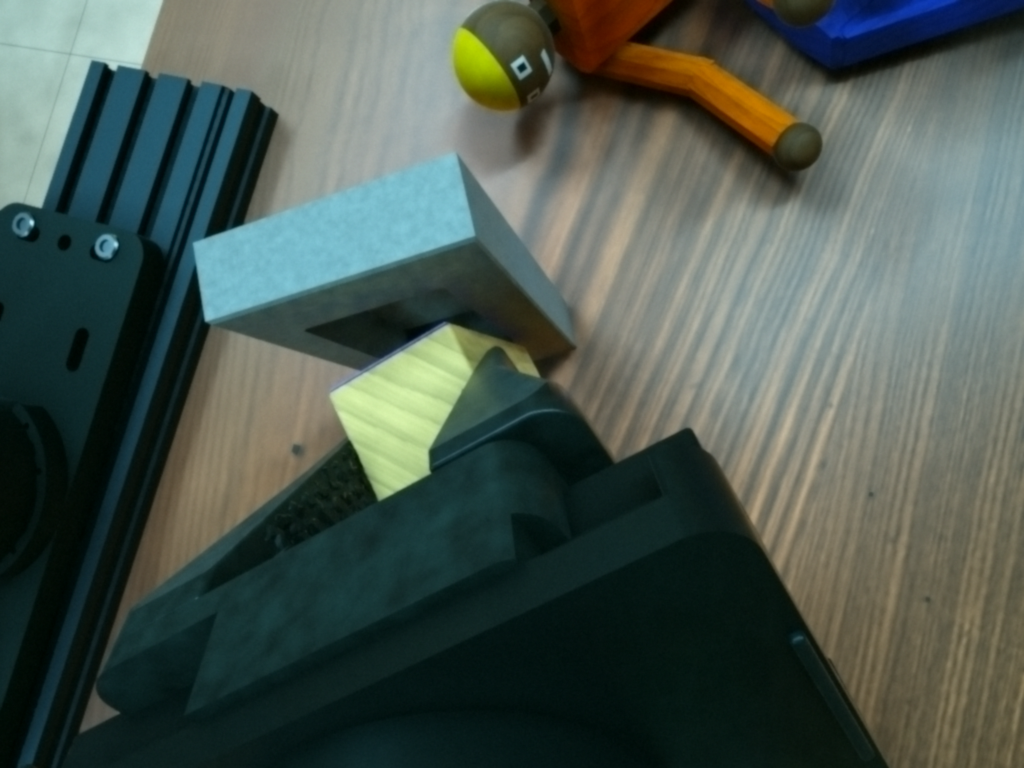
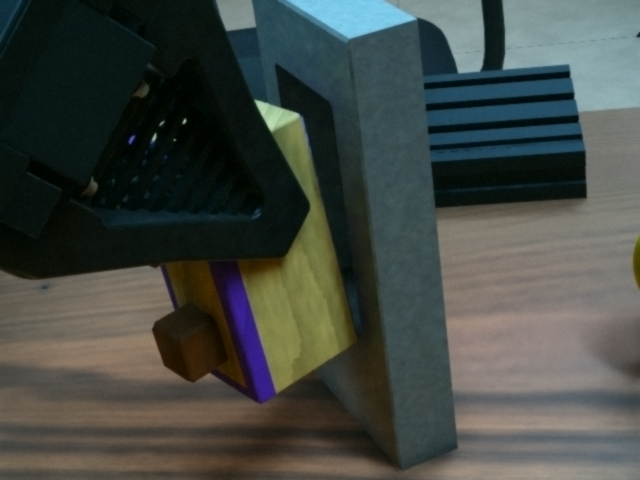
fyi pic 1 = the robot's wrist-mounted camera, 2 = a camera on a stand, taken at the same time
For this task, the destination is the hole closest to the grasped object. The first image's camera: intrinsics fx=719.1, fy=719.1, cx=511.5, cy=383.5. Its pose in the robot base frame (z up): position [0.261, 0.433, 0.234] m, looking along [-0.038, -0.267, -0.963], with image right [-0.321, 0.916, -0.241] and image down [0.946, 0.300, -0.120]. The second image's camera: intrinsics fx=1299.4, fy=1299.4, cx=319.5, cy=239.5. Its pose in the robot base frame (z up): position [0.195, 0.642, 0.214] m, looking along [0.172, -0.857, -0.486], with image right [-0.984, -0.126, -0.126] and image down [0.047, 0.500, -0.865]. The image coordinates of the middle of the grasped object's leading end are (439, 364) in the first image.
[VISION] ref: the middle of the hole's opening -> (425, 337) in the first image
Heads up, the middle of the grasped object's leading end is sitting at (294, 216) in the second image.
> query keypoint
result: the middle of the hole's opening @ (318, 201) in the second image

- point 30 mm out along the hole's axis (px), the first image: (450, 452)
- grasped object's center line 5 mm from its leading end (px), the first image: (447, 381)
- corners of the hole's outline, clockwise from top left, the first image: (301, 330), (442, 287), (516, 342), (414, 371)
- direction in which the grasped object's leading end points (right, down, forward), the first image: [-0.45, -0.88, 0.15]
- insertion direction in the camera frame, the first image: [-0.22, -0.96, 0.18]
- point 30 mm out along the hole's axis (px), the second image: (206, 239)
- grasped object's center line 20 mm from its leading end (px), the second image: (229, 253)
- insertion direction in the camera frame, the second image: [0.90, -0.31, 0.32]
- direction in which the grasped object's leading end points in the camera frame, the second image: [0.77, -0.45, 0.46]
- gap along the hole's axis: 7 mm
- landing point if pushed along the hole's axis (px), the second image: (322, 207)
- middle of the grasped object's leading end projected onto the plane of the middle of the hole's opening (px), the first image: (433, 335)
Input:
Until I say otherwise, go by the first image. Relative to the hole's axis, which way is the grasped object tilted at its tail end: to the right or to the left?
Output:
right
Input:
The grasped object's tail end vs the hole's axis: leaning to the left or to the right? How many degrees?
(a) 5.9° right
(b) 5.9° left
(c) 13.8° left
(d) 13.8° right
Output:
d
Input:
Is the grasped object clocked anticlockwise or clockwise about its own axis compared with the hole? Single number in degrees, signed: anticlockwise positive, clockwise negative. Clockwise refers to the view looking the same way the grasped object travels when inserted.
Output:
3.2
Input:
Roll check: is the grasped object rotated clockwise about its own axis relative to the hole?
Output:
no
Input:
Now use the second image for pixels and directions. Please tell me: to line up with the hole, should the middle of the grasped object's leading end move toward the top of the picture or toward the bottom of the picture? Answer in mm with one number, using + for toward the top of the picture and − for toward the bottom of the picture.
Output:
2
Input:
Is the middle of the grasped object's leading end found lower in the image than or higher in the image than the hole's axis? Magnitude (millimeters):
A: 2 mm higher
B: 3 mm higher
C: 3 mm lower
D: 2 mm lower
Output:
D
